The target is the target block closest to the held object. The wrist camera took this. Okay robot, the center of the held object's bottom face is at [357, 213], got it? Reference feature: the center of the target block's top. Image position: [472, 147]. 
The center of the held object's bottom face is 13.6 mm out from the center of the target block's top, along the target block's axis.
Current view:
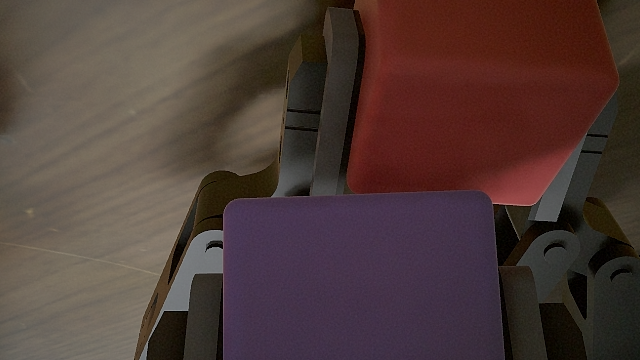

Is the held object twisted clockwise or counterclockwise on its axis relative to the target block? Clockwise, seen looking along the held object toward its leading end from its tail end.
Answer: Counterclockwise
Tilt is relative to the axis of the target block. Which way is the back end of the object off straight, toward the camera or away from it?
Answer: Away from the camera, by 21.9°.
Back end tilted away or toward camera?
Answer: away
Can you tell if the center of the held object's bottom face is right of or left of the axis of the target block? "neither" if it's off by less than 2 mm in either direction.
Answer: Left
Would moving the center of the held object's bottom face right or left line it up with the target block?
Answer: Right
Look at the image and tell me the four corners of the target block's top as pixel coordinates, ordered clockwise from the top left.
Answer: [386, 64], [624, 84], [537, 210], [349, 198]
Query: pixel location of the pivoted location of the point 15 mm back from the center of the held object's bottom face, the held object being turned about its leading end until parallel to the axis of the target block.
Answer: [359, 290]
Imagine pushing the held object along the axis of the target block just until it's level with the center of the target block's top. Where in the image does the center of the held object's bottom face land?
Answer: [355, 151]
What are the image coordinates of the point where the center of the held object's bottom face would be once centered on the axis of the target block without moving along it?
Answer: [480, 209]
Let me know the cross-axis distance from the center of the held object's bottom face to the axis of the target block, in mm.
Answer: 22
